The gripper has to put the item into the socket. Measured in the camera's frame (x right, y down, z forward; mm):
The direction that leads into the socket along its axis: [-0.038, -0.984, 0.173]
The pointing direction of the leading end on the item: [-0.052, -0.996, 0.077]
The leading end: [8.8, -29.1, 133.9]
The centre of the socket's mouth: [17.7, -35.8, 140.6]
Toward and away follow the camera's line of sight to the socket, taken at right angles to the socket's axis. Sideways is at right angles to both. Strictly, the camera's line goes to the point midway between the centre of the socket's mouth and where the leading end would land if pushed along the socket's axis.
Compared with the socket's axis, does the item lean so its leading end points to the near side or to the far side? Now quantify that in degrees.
5.6° to the near side
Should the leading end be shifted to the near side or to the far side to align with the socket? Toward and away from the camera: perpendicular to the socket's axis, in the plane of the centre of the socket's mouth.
Far side
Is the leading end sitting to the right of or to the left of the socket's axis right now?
Left
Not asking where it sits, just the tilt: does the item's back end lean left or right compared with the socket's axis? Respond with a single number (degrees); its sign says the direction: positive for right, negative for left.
0.2
